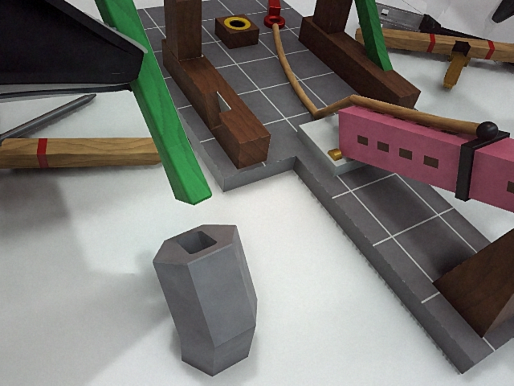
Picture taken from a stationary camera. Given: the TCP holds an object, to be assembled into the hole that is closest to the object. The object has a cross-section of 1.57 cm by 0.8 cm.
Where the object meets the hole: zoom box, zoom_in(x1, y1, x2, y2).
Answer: zoom_in(0, 0, 300, 300)
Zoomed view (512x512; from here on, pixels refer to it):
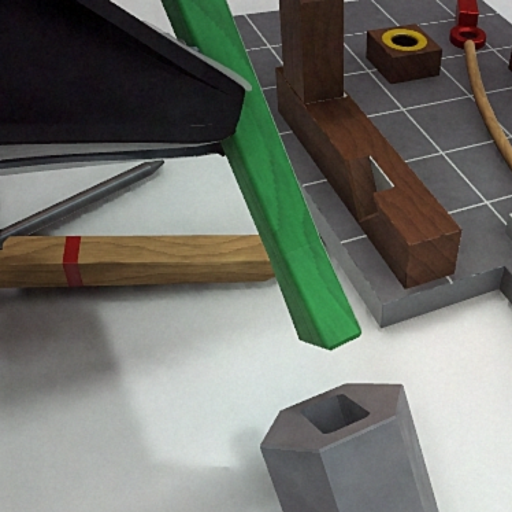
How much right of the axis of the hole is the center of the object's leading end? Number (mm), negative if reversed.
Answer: 3.8
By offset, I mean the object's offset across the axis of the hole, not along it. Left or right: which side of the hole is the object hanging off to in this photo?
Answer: right
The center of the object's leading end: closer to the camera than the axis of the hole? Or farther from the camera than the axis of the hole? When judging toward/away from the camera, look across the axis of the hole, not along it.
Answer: Closer
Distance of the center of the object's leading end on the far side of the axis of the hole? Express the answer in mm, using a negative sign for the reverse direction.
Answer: -4.4
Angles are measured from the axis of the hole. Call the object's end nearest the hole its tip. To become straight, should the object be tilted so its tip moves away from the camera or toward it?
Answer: It should be tilted so its tip moves away from the camera.
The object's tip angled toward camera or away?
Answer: toward
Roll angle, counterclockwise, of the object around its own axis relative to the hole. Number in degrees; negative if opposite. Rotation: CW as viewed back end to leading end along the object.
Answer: 3
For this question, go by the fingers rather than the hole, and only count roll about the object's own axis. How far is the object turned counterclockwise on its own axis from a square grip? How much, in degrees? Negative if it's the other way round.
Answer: 1
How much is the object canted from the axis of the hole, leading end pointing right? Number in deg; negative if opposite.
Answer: 5
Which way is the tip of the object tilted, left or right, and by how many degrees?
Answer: Right, 5 degrees
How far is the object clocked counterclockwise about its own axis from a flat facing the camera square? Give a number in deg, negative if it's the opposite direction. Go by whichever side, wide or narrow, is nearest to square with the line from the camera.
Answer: 17
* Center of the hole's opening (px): (333, 412)
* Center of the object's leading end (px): (331, 339)
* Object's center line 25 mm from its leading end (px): (280, 214)
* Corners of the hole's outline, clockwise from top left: (298, 411), (341, 392), (372, 414), (325, 435)
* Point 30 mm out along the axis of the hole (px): (288, 270)
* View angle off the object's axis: 76°
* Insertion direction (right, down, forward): [0.24, 0.92, 0.29]
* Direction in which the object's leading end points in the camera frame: [0.33, 0.90, 0.28]
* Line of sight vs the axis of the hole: 69°
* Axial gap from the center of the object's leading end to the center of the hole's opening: 15.9 mm
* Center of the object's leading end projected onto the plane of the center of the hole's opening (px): (354, 414)
